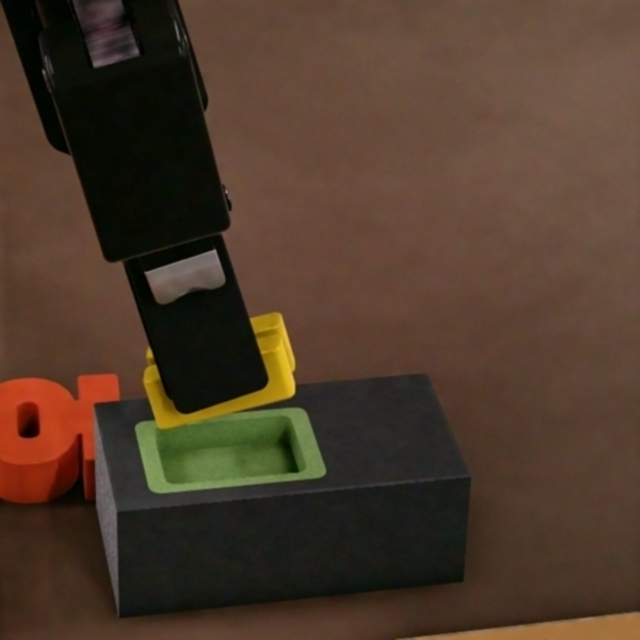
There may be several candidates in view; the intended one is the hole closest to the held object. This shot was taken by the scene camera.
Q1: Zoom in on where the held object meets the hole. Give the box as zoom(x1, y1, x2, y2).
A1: zoom(100, 280, 370, 550)
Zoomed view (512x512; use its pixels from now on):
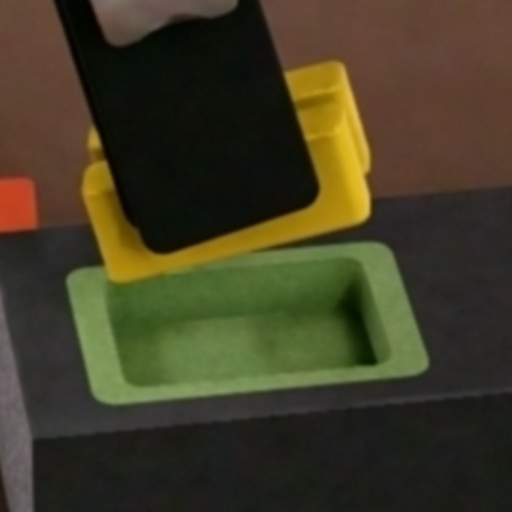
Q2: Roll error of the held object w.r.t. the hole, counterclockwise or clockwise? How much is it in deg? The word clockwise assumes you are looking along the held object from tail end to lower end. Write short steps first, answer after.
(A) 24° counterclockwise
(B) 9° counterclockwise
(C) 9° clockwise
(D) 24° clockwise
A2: Across its lower end, its midline runs from (114, 249) to (370, 185)
Matched to the hole, that would run from (115, 258) to (368, 176)
So it's rolled about 9° clockwise
=> C
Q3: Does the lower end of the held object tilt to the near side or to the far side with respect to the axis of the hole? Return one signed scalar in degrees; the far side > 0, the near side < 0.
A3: -10
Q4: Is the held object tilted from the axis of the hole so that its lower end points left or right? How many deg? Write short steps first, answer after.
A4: Lower end at (242, 217)
10 mm back along its center line: (219, 143)
If it were straight, that would be at (242, 148)
The difference has a component of 23.5 px left
At about 8.38 px/mm, that's 23.5 / 8.38 = 2.8 mm
Its tail end leans asin(2.8 / 10) = 16° that way, so its lower end points right
=> Right, 16°
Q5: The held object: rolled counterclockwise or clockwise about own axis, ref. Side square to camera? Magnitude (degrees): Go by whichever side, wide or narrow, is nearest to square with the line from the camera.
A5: Clockwise, 8°
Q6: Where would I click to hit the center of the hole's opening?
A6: (245, 320)
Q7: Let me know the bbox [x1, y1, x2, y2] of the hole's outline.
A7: [99, 255, 395, 389]
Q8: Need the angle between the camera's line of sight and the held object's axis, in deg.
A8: 67°
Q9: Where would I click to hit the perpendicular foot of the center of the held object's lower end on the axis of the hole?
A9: (246, 218)
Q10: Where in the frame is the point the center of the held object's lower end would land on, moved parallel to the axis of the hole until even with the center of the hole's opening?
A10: (241, 320)
